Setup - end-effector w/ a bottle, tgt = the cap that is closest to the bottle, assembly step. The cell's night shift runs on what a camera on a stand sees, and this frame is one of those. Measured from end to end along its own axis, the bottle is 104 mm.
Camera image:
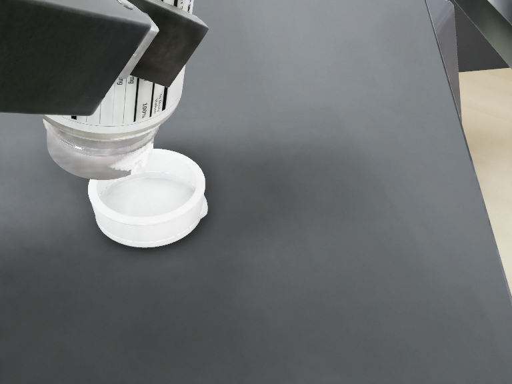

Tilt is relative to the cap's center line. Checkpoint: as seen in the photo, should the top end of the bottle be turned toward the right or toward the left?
left

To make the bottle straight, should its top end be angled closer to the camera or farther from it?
It should be angled farther from the camera.

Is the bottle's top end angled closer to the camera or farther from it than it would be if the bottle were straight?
It's angled closer to the camera.

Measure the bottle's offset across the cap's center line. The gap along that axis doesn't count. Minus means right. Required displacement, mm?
-14.2 mm
